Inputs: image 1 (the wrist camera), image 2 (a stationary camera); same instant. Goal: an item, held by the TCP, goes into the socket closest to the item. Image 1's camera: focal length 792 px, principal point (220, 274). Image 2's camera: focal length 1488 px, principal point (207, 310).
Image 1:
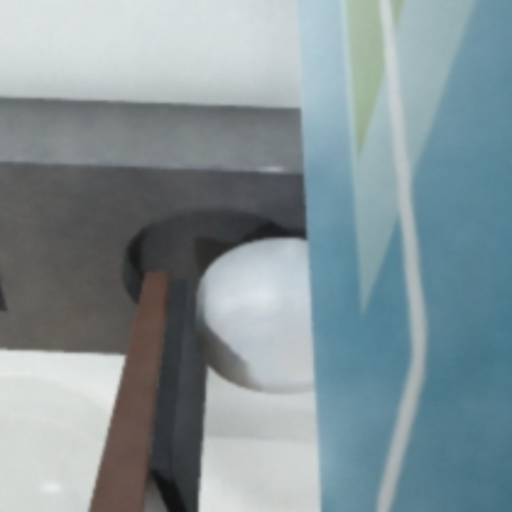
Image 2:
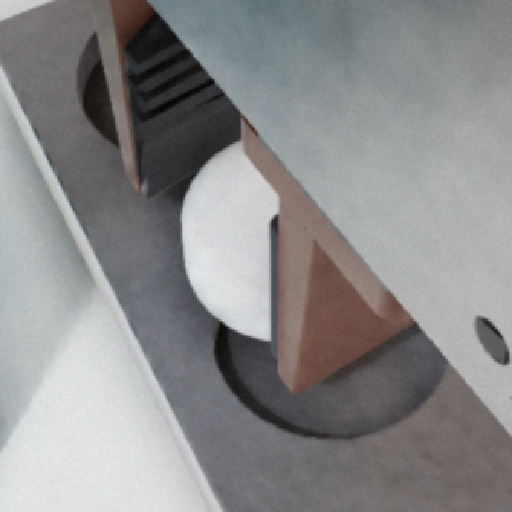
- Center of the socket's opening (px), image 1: (217, 278)
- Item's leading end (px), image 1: (282, 296)
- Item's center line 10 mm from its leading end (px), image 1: (283, 339)
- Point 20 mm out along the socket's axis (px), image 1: (211, 363)
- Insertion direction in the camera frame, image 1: [0.04, -0.74, 0.67]
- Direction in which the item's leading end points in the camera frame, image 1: [0.05, -0.74, 0.67]
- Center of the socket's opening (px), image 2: (331, 329)
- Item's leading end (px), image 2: (287, 253)
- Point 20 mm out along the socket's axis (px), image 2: (332, 262)
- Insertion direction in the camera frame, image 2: [0.06, 0.48, 0.87]
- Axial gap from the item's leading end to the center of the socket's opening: 5.0 mm
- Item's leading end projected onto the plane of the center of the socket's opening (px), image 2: (288, 270)
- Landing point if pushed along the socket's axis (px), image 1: (282, 276)

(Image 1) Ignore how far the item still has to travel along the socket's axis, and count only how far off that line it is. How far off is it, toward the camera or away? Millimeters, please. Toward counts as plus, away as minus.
+0.9 mm

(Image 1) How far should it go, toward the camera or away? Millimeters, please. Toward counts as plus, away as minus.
-0.9 mm

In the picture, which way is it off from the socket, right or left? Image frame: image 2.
left

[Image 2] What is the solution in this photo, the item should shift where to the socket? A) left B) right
B
